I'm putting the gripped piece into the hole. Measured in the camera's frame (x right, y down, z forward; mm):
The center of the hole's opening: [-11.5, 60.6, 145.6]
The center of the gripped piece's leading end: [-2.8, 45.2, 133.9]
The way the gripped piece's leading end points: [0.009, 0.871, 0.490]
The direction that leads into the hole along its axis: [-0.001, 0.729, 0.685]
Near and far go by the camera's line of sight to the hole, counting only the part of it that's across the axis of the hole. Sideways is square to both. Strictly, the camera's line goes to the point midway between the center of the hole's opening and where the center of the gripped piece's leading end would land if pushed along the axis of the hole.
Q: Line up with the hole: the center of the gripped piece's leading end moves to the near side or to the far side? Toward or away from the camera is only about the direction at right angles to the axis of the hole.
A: near side
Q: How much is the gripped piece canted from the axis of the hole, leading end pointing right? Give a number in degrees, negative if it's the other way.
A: -1
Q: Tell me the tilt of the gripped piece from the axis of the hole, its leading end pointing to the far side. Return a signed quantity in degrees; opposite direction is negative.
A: -14
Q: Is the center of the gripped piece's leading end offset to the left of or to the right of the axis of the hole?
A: right
